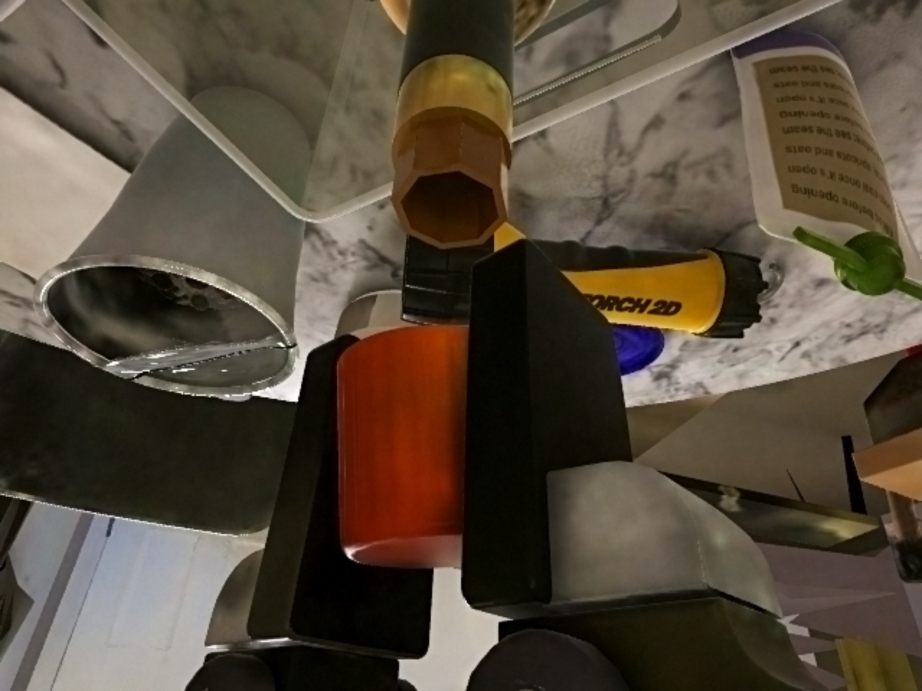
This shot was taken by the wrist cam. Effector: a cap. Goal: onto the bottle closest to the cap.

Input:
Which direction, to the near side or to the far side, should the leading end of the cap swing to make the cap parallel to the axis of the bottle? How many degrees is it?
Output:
6° to the far side

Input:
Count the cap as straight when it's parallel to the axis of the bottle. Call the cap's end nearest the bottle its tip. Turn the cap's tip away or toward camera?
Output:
away

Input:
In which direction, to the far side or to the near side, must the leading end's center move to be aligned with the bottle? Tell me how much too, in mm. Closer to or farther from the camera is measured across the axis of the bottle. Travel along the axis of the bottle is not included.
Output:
5.9 mm to the far side

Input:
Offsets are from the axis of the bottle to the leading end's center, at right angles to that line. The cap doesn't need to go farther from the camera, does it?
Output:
Yes, it does.

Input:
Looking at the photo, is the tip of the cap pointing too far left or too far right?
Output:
It's pointing too far left.

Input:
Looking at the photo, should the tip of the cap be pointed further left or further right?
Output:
It should be pointed further right.
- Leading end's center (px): (435, 369)
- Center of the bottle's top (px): (450, 209)
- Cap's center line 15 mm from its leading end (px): (436, 493)
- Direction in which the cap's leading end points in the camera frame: [-0.03, -0.89, 0.46]
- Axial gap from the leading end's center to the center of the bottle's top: 33.6 mm
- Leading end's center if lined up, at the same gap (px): (436, 393)
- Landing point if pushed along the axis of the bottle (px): (449, 180)
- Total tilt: 7°
